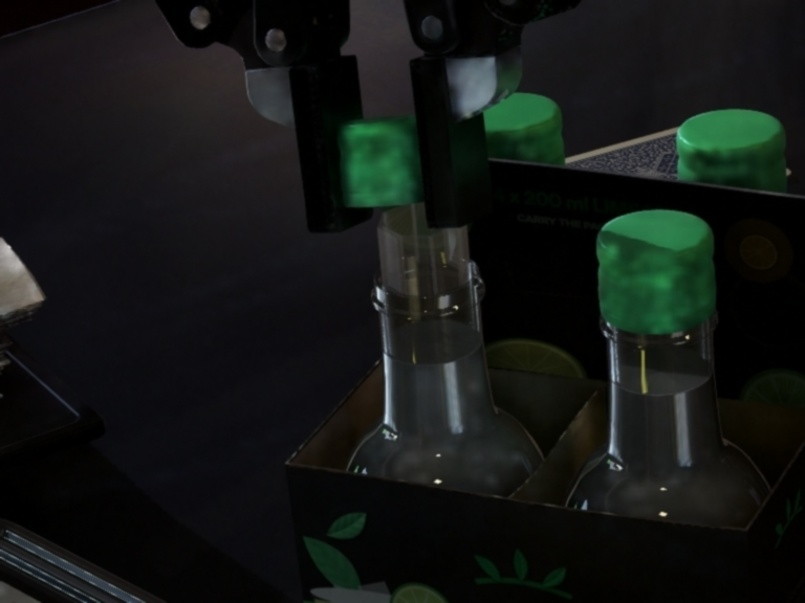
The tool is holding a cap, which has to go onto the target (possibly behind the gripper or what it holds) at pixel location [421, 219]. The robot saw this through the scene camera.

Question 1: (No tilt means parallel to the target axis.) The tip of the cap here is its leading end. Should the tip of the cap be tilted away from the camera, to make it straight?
Yes
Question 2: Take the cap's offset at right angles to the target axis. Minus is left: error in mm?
-4 mm
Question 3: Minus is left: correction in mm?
4 mm
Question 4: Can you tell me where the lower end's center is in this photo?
(399, 200)
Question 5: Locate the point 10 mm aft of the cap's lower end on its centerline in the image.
(395, 156)
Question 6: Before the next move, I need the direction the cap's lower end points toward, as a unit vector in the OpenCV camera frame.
[0.09, 0.99, 0.11]
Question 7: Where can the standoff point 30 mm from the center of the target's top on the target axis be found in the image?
(410, 96)
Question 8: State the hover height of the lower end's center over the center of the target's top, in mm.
5
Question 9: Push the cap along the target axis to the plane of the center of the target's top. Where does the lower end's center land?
(401, 220)
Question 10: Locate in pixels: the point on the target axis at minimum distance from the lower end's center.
(419, 200)
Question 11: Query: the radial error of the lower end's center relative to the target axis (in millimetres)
5
